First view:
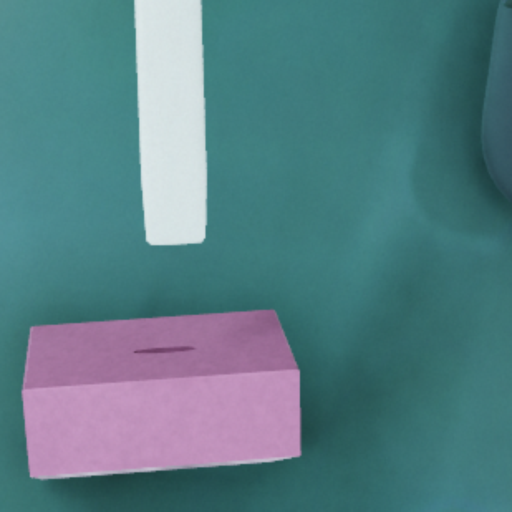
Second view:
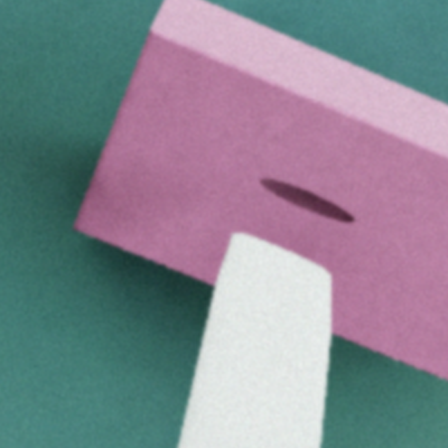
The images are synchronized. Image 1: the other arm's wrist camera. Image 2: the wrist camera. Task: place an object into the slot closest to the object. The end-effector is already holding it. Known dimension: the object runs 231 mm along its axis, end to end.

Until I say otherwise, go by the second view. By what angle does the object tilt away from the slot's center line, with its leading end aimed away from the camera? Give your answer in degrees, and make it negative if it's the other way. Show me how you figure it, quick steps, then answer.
If it were straight, the object would be seen about 25° from end-on
It's seen about 24° from end-on
Its back end leans 25 - 24 = 1° nearer to the camera, so its leading end points further from the camera
Answer: 1
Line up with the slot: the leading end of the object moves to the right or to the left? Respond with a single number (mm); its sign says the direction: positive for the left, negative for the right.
-2.9
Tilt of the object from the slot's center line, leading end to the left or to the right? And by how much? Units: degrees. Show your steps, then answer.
Leading end at (282, 251)
50 mm back along its center line: (258, 412)
If it were straight, that would be at (256, 420)
The difference has a component of 1.1 px to the right
At about 7.97 px/mm, that's 1.1 / 7.97 = 0.1 mm
Its back end leans asin(0.1 / 50) = 0° that way
Answer: 0°
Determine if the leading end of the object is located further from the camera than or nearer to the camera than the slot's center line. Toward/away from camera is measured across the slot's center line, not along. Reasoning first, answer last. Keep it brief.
The second view: leading end at (282, 251), slot at (307, 200)
The first view: leading end at (176, 243), slot at (164, 350)
Let g be the gap along the axis, d the offset away from the second view's camera, and s the offset to the right in the second view
s ≈ -2.9 mm
In the second view it looks 8.2 mm out along the axis: 0.4 g + 0.92 d + 0.01 s = 8.2
In the first view it looks 29.1 mm out along the axis: 0.89 g + 0.43 d - 0.14 s = 29.1
Solving: g = 35.3 mm, d = -6.4 mm
Answer: nearer
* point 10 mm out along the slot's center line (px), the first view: (163, 319)
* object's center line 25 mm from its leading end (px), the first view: (173, 159)
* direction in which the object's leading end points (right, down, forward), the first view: [0.04, 0.95, 0.30]
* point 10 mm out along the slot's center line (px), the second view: (304, 223)
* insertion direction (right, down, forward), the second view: [0.07, -0.46, 0.88]
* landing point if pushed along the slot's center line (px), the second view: (295, 165)
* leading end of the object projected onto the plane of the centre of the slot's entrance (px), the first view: (181, 357)
